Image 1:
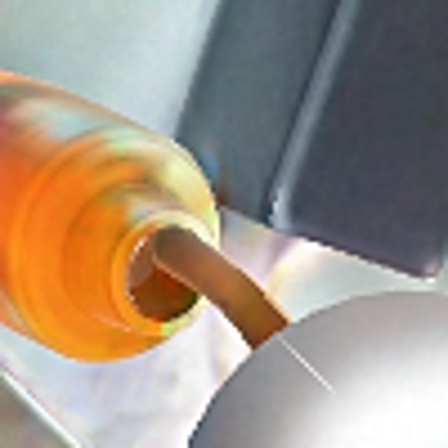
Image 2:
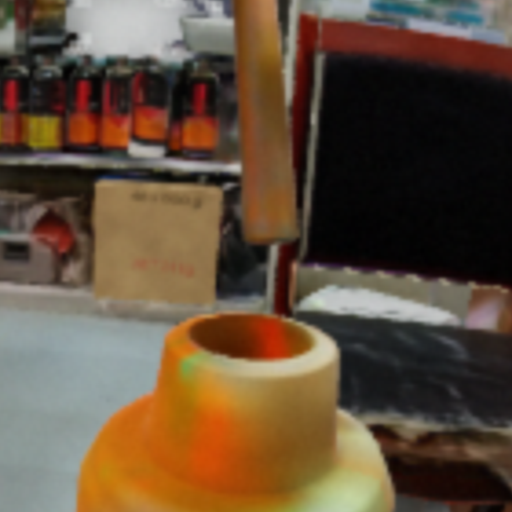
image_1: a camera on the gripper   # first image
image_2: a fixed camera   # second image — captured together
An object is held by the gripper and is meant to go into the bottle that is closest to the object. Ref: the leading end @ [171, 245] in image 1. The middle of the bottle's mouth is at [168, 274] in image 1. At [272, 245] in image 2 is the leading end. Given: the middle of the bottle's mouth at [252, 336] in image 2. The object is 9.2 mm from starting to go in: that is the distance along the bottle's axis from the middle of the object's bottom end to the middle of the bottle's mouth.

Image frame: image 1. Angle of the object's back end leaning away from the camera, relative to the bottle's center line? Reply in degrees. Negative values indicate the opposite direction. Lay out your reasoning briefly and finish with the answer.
Leading end at [171, 245]
50 mm back along its center line: [264, 343]
If it were straight, that would be at [371, 336]
The difference has a component of 83.1 px closer to the camera
At about 6.79 px/mm, that's 83.1 / 6.79 = 12.2 mm
Its back end leans asin(12.2 / 50) = 14° that way, so its leading end points farther from the camera
Answer: -14

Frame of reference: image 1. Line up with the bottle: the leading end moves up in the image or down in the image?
down

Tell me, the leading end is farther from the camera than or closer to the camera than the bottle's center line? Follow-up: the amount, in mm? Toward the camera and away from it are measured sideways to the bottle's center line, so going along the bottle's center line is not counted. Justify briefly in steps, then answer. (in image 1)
Image 1: leading end at [171, 245], bottle at [168, 274]
Image 2: leading end at [272, 245], bottle at [252, 336]
Let g be the gap along the axis, d the offset away from image 1's camera, and s the offset downward in image 1
s ≈ -4.2 mm
In image 1 it looks -1.5 mm out along the axis: 0.52 g + 0.85 d + 0.02 s = -1.5
In image 2 it looks 11.6 mm out along the axis: 0.93 g - 0.35 d - 0.13 s = 11.6
Solving: g = 9.2 mm, d = -7.3 mm
Answer: closer, 7.3 mm

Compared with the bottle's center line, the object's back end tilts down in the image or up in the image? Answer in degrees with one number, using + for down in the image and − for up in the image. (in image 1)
7
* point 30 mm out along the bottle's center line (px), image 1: [268, 324]
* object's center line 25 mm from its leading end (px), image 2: [249, 49]
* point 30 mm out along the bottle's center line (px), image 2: [274, 76]
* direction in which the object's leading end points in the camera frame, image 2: [0.12, 0.97, 0.19]
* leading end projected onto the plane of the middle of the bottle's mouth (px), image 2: [265, 314]
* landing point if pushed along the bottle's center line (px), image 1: [143, 233]

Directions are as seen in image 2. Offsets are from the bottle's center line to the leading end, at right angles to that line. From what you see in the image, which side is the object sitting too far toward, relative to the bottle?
The right

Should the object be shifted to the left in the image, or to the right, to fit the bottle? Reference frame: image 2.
It should be shifted to the left.
